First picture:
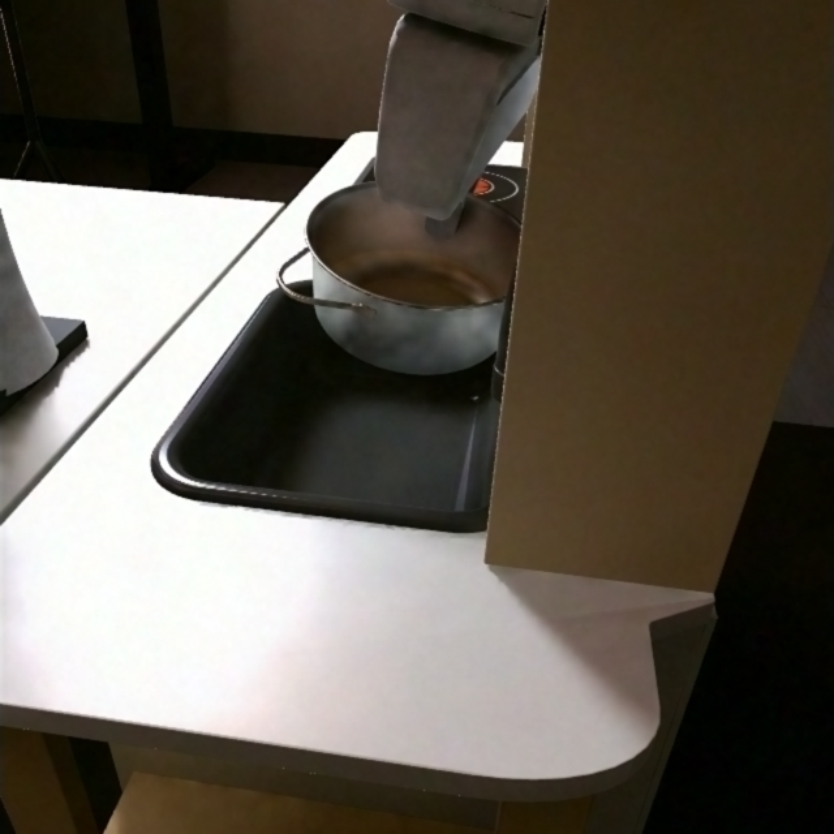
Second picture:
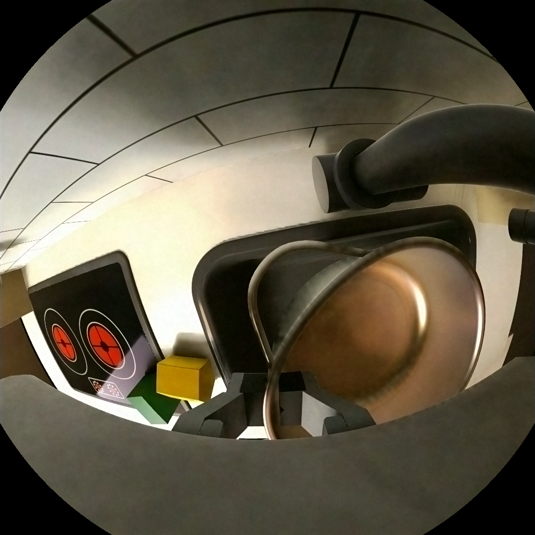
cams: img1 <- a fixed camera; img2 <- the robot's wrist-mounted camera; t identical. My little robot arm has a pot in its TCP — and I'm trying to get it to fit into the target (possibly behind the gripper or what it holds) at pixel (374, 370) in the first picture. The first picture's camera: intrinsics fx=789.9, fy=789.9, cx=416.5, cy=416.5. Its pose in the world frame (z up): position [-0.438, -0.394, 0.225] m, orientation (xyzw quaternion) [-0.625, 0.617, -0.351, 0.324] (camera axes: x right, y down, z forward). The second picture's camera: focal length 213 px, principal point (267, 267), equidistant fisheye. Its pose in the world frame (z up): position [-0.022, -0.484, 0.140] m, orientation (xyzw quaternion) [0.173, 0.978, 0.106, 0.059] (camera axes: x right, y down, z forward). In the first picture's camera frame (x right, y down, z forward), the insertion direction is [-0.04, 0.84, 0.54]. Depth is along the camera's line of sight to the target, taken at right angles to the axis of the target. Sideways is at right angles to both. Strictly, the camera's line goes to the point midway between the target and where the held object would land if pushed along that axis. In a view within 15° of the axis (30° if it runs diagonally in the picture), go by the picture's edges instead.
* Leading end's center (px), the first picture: (410, 320)
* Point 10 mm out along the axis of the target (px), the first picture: (374, 355)
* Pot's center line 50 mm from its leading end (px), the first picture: (423, 242)
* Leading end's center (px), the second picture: (357, 341)
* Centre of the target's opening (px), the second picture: (365, 337)
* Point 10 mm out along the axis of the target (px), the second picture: (369, 344)
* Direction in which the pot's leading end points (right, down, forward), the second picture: [-0.06, -0.07, 1.00]
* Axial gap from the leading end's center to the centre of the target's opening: 26 mm
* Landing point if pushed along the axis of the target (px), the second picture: (346, 322)
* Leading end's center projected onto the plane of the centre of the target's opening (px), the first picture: (409, 361)

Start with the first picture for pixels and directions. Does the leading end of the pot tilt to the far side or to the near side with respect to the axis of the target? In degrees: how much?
Far side, 11 deg

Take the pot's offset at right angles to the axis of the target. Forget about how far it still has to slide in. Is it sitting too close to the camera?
No

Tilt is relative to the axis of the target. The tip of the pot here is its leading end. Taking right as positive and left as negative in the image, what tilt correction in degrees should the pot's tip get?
5°

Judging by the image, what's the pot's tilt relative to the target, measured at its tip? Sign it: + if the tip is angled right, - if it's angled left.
-5°

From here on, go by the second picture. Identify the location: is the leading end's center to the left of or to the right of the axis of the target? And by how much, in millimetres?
Left, 6 mm

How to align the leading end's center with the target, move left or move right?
Right
